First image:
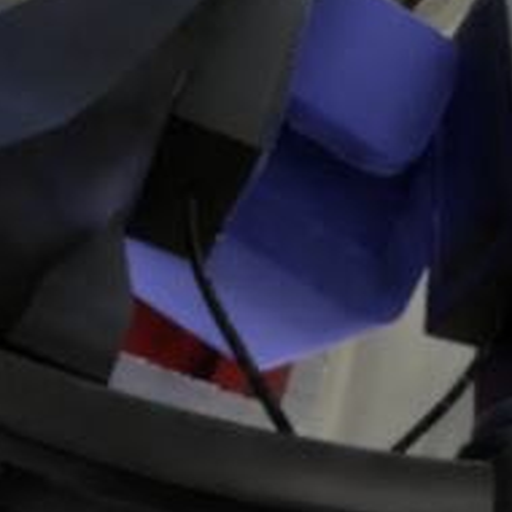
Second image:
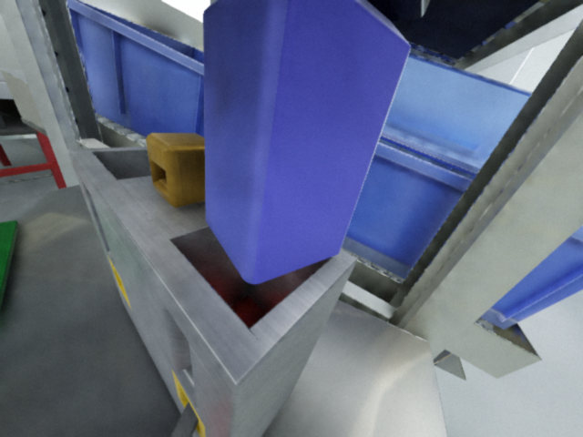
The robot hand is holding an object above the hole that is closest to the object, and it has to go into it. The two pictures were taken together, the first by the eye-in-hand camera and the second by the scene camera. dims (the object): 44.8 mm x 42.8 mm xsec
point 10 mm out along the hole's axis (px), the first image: (221, 274)

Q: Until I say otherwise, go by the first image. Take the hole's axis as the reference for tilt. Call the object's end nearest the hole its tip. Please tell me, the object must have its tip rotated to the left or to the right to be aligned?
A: To the left.

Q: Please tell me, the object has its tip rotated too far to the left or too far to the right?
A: Too far to the right.

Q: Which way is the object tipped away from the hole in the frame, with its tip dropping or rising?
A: dropping
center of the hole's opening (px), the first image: (211, 280)

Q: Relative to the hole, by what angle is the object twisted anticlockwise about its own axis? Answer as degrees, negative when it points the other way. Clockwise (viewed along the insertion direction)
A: -13.9

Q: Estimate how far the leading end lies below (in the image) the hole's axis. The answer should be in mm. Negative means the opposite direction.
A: -7.6

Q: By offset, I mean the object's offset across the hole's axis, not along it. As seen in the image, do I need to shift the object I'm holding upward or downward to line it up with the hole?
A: downward
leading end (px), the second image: (271, 235)
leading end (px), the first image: (228, 246)
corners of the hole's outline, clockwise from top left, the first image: (148, 152), (332, 227), (278, 406), (73, 331)
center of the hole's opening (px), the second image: (255, 248)
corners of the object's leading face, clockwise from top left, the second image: (203, 218), (283, 207), (343, 253), (248, 289)
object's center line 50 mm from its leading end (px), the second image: (292, 102)

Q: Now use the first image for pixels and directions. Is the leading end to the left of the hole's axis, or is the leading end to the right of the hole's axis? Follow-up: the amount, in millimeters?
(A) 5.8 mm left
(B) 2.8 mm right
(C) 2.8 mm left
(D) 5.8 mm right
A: B

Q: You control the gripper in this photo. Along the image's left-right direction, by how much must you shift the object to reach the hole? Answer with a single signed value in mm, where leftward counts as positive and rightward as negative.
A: +2.8 mm
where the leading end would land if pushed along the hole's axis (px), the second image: (270, 242)
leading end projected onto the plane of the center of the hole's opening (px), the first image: (223, 248)
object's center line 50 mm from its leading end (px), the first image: (290, 169)

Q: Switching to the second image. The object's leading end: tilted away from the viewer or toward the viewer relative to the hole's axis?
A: toward

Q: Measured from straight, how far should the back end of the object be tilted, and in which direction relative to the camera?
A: 4.7°, toward the camera
